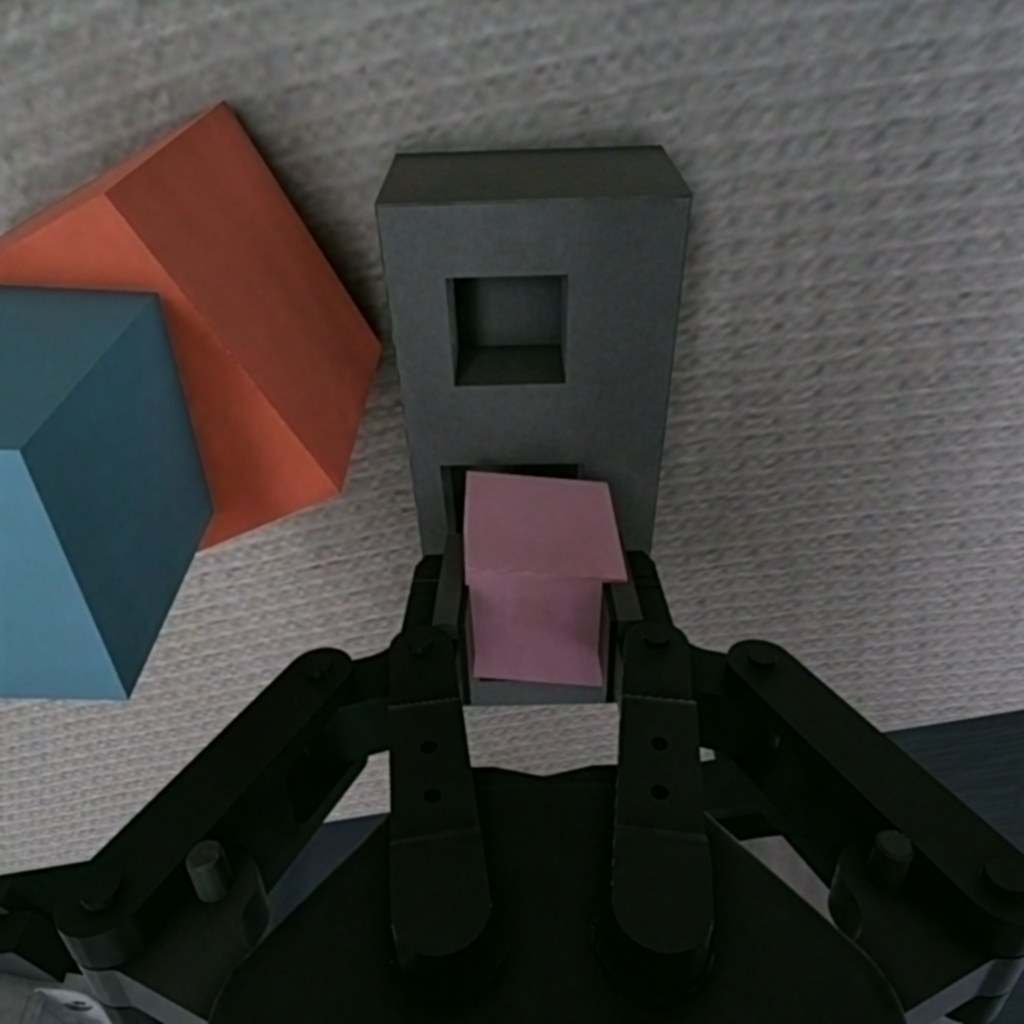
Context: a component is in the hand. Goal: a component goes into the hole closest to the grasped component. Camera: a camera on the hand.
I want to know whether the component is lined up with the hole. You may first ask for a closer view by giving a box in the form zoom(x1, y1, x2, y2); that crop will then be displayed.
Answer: zoom(400, 350, 700, 650)
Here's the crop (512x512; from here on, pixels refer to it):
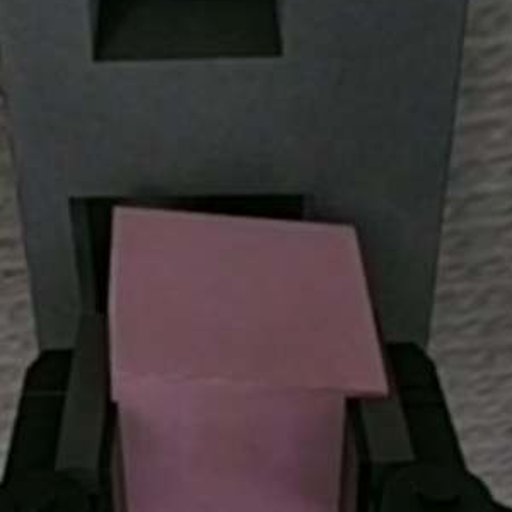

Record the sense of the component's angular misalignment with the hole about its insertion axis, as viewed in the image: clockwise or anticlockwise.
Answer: clockwise

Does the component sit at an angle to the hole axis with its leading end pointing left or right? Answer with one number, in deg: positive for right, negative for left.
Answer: 0

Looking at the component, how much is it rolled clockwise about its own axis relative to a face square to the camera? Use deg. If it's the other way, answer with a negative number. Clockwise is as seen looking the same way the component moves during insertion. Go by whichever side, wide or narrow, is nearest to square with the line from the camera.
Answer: 7

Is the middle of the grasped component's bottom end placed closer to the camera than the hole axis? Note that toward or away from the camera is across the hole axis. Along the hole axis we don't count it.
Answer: Yes

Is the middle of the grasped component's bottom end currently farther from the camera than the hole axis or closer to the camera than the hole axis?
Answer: Closer

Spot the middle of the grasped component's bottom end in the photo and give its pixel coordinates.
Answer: (224, 310)

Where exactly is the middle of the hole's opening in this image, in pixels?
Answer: (195, 290)

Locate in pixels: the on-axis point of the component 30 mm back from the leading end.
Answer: (229, 453)

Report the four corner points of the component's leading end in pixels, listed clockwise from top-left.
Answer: (114, 206), (357, 223), (320, 402), (103, 388)

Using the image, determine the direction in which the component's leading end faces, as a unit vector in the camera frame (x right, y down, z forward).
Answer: [0.00, -0.62, 0.79]

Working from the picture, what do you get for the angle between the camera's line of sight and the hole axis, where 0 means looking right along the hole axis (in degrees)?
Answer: 40°

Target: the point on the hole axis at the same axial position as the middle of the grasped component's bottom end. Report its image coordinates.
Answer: (196, 324)

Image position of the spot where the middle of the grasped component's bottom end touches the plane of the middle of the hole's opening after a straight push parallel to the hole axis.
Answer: (222, 276)
